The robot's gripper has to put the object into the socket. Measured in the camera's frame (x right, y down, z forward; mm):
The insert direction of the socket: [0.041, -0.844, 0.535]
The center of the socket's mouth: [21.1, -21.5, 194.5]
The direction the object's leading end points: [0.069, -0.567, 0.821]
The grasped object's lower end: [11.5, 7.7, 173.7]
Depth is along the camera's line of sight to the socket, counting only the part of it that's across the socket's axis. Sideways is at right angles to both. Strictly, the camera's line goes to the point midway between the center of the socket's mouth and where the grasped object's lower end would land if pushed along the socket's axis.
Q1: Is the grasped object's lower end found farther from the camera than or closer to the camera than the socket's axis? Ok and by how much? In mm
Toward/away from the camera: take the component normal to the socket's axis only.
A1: Closer, 2.6 mm
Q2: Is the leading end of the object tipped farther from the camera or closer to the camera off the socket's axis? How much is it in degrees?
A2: Farther, 23 degrees
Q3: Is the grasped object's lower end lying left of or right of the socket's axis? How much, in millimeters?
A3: Left, 8.0 mm
